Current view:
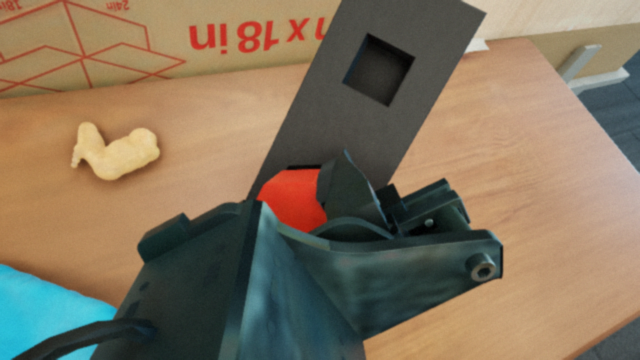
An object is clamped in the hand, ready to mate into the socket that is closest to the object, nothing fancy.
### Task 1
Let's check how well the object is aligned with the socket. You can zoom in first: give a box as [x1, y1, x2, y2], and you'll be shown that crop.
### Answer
[230, 140, 360, 270]
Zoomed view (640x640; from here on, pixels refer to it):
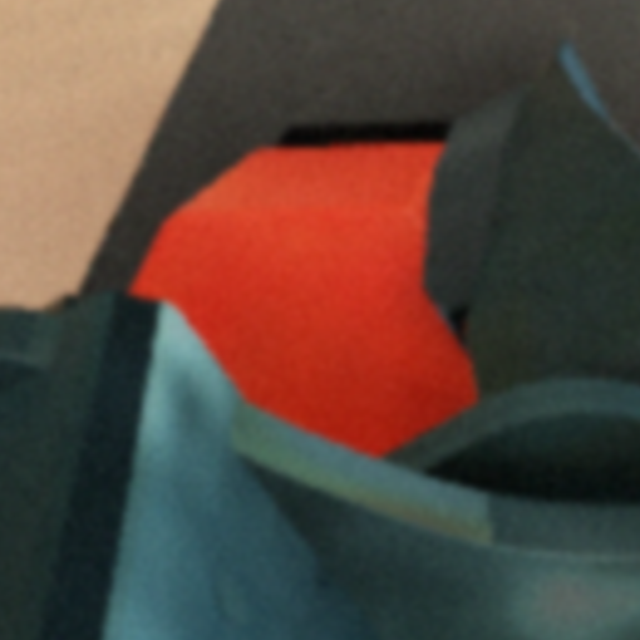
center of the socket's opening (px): (393, 288)

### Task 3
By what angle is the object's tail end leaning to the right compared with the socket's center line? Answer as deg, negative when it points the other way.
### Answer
+3

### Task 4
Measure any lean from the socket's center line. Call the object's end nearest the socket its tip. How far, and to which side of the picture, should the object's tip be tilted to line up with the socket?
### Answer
3° to the right
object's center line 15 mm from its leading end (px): (338, 369)
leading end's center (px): (368, 317)
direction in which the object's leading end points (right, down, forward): [0.11, -0.20, 0.97]
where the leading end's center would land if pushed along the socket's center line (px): (394, 290)
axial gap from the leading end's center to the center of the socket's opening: 11.3 mm

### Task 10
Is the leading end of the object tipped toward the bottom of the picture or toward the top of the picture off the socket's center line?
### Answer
up
